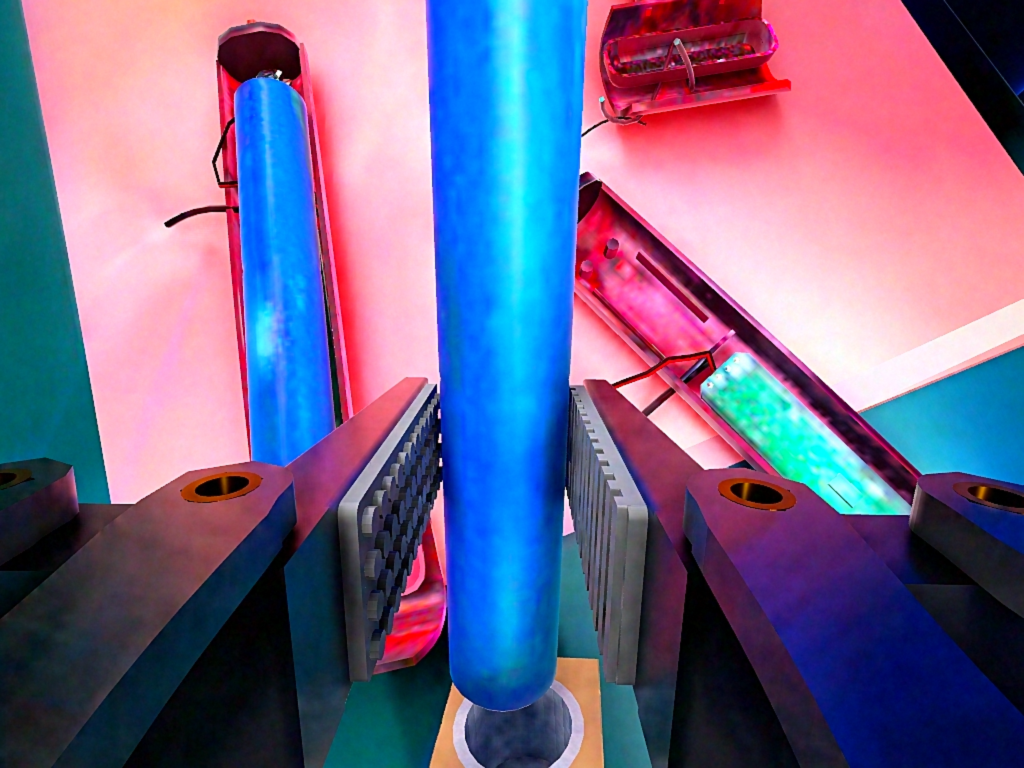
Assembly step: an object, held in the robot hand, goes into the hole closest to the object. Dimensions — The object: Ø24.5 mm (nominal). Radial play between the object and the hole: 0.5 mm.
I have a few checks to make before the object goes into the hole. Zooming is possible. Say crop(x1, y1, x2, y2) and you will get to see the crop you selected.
crop(230, 168, 830, 768)
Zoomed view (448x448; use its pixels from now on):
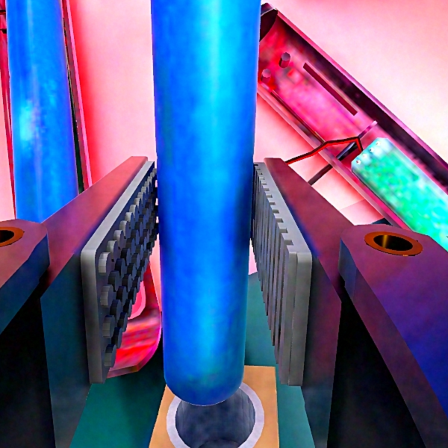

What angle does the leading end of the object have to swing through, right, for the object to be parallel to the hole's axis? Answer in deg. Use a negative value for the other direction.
+4.2

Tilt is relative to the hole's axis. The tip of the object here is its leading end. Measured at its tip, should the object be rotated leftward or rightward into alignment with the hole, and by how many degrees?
Rightward, 4.2°

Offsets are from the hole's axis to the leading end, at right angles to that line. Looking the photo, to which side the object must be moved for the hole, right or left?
Right

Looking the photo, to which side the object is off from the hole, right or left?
Left

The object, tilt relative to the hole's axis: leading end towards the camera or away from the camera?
Away

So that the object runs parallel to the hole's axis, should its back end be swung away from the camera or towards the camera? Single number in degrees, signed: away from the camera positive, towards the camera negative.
+2.9

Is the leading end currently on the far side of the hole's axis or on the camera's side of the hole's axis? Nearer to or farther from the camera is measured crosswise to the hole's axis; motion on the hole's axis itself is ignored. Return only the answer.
Far side

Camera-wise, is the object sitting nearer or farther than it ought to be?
farther

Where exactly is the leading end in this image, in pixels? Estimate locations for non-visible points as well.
[203, 374]

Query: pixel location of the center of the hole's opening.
[215, 414]

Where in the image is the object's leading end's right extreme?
[242, 371]

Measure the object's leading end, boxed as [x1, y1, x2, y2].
[165, 344, 242, 409]

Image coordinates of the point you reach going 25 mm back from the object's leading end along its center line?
[204, 307]

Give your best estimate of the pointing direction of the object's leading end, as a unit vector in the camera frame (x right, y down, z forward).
[-0.01, 0.95, 0.31]

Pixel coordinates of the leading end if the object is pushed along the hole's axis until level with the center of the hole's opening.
[207, 413]

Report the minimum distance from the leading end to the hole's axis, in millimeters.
3
